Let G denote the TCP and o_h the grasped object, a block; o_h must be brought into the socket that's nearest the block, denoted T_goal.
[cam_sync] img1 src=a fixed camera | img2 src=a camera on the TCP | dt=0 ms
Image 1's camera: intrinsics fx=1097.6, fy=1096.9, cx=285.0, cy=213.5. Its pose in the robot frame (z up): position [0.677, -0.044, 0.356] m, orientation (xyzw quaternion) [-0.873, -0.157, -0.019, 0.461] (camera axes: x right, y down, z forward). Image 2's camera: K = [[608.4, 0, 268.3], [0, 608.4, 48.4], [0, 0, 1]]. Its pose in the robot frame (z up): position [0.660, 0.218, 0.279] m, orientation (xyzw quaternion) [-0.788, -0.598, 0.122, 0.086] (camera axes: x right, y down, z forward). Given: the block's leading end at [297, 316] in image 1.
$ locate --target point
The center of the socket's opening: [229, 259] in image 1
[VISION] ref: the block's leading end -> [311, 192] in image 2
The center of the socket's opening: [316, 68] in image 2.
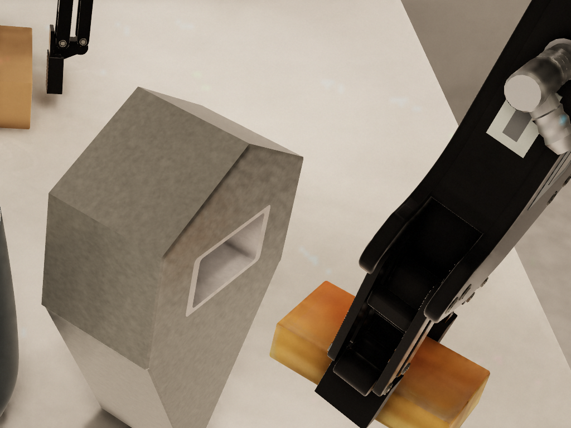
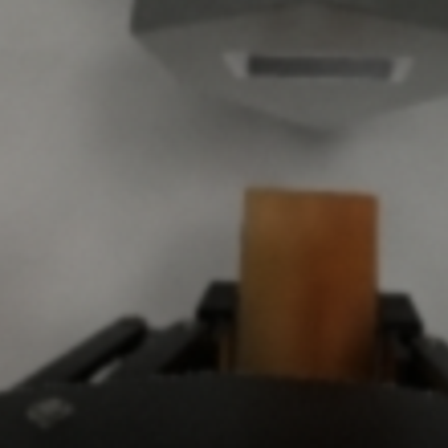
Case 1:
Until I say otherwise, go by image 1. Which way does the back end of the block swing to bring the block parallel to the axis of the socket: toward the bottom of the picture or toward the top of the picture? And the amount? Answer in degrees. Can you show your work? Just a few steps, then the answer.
Leading end at [297, 316]
50 mm back along its center line: [437, 397]
If it were straight, that would be at [437, 397]
The difference has a component of 0.6 px toward the bottom of the picture
At about 3.41 px/mm, that's 0.6 / 3.41 = 0.2 mm
Its back end leans asin(0.2 / 50) = 0° that way
So: 0°
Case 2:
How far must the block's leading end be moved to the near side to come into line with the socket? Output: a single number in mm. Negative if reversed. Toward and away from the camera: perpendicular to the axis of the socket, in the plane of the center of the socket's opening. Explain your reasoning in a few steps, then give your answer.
Image 1: leading end at [297, 316], socket at [229, 259]
Image 2: leading end at [311, 192], socket at [316, 68]
Let g be the gap along the axis, d the offset away from image 1's camera, and s the offset downward in image 1
s ≈ 5.1 mm
In image 1 it looks 27.1 mm out along the axis: 0.93 g + 0.38 d = 27.1
In image 2 it looks -0.3 mm across the axis (right is positive): 0.76 d - 0.65 s = -0.3
Solving: g = 27.5 mm, d = 4.0 mm
So: 4.0
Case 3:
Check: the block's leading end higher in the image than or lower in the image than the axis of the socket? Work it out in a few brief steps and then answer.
Leading end at [297, 316], socket at [229, 259]
Gap along the axis ≈ 27.6 mm
Pushed straight in, it lands at [225, 275]
Its miss has a component of 16.1 px toward the bottom of the picture
Scale that way ≈ 3.15 px/mm
Offset = 16.1 / 3.15 = 5.1 mm
So: lower
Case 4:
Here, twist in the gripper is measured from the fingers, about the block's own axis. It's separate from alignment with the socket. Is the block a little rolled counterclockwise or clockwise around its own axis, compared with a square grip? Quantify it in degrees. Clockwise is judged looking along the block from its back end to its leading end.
counterclockwise, 1°
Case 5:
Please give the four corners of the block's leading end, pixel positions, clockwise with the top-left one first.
[275, 322], [325, 278], [316, 311], [267, 357]
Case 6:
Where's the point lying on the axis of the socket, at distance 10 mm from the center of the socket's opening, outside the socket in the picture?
[254, 274]
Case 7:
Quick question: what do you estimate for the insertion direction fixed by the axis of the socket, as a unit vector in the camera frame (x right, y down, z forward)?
[-0.82, -0.44, 0.36]
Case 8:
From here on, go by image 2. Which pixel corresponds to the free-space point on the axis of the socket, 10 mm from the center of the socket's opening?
[315, 110]
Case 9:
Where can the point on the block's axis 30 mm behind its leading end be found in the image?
[306, 334]
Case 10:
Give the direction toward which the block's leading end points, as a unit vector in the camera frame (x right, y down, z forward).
[0.05, -0.96, 0.27]
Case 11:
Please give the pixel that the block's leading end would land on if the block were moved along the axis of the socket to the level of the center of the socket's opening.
[315, 74]
